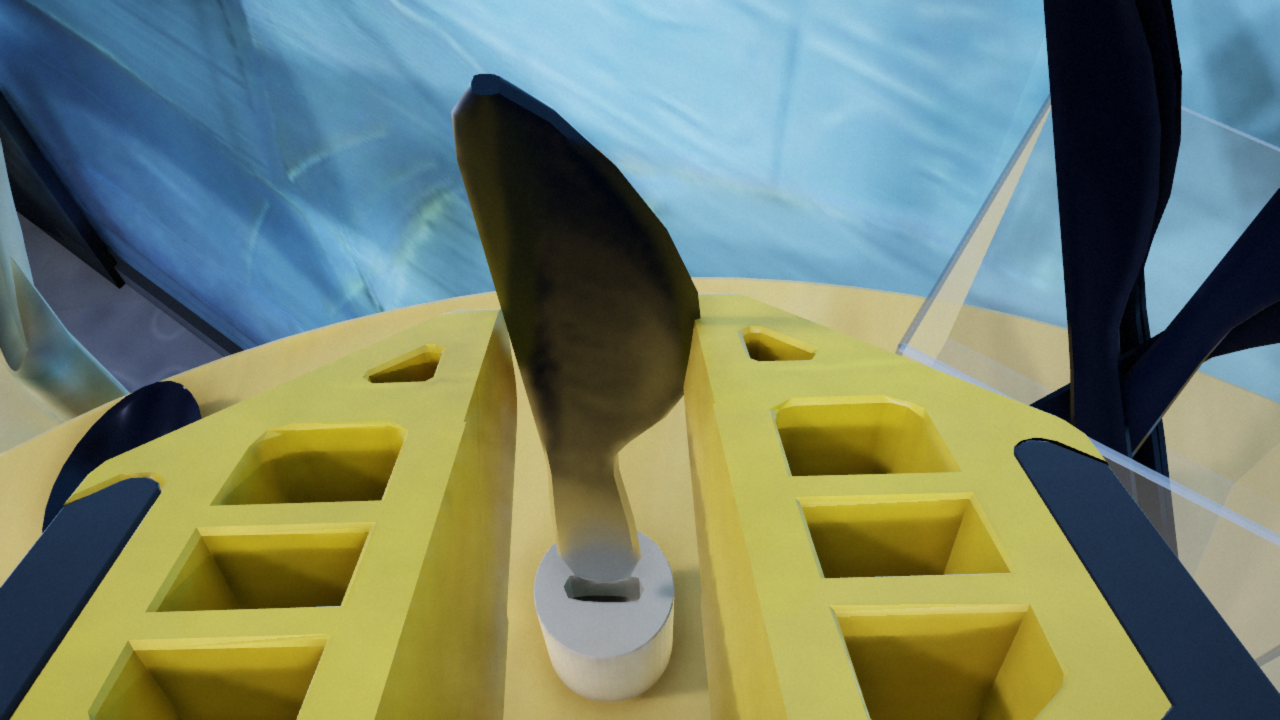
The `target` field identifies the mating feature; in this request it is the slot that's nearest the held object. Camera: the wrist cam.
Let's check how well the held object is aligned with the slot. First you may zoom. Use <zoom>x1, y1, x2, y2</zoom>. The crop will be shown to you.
<zoom>490, 470, 700, 680</zoom>
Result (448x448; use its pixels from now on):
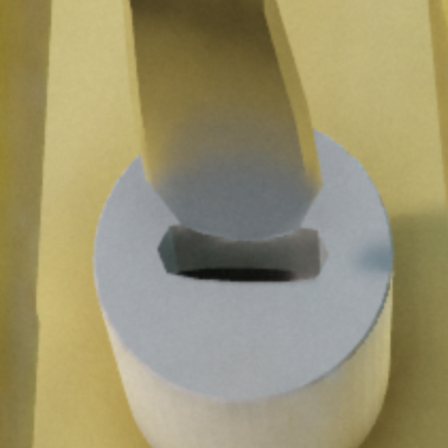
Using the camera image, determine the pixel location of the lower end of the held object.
(240, 224)
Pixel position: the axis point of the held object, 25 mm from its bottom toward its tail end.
(238, 169)
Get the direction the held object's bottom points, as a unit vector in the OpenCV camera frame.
[-0.02, 0.34, 0.94]
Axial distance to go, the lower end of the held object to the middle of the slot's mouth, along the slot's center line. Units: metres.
0.0139 m
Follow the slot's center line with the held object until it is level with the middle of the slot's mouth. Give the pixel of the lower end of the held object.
(246, 274)
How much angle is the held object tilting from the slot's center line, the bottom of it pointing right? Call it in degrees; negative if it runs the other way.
-1
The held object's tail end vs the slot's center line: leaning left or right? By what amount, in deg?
1° right
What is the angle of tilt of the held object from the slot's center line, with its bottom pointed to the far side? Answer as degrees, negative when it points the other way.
9
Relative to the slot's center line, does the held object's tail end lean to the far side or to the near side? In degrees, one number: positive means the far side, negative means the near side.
-9
